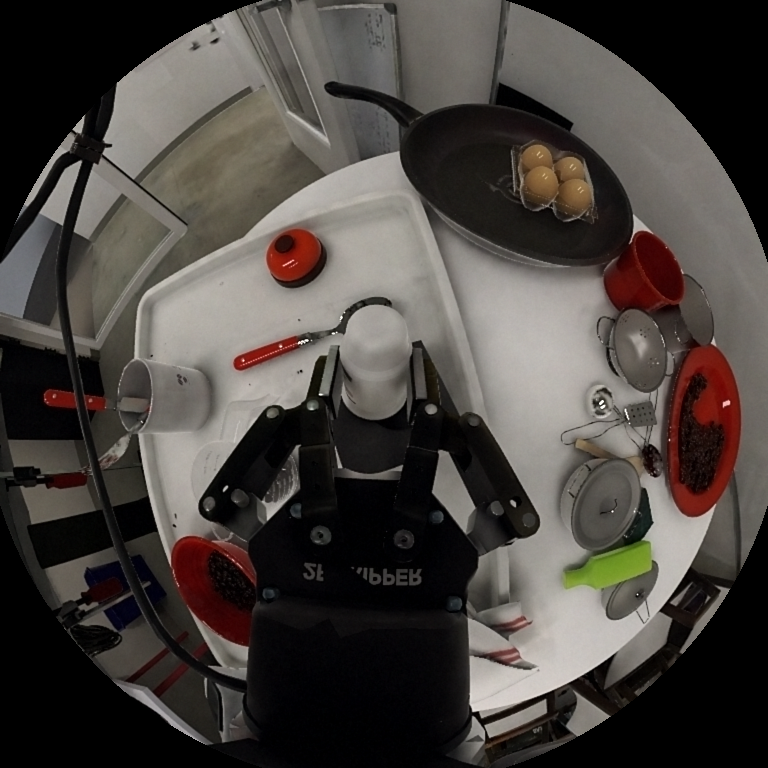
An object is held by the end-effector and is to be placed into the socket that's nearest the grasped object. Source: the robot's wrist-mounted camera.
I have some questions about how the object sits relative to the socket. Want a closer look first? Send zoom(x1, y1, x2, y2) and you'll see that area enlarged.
zoom(290, 270, 500, 480)
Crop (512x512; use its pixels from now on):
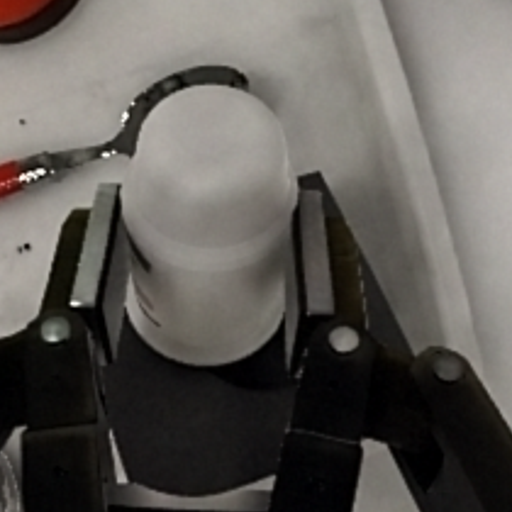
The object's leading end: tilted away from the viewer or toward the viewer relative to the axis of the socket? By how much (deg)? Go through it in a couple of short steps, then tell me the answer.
If it were straight, the object would be seen about 26° from end-on
It's seen about 26° from end-on
Its rear end leans 26 - 26 = 0°
=> 0°
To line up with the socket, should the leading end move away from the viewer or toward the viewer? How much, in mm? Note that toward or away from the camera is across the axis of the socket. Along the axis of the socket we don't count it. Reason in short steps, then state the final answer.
Leading end at (206, 288), socket at (262, 311)
Gap along the axis ≈ 2.5 mm
Pushed straight in, it lands at (205, 292)
Its miss has a component of 13.1 px away from the viewer
Scale that way ≈ 3.21 px/mm
Offset = 13.1 / 3.21 = 4.1 mm
=> Toward, 4.1 mm
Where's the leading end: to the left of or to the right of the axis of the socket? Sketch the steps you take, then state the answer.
Leading end at (206, 288), socket at (262, 311)
Gap along the axis ≈ 2.5 mm
Pushed straight in, it lands at (205, 292)
Its miss has a component of 58.4 px to the left
Scale that way ≈ 3.53 px/mm
Offset = 58.4 / 3.53 = 16.5 mm
=> Left
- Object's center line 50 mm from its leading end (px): (209, 186)
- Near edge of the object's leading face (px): (196, 364)
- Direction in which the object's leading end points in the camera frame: [-0.05, 0.45, 0.89]
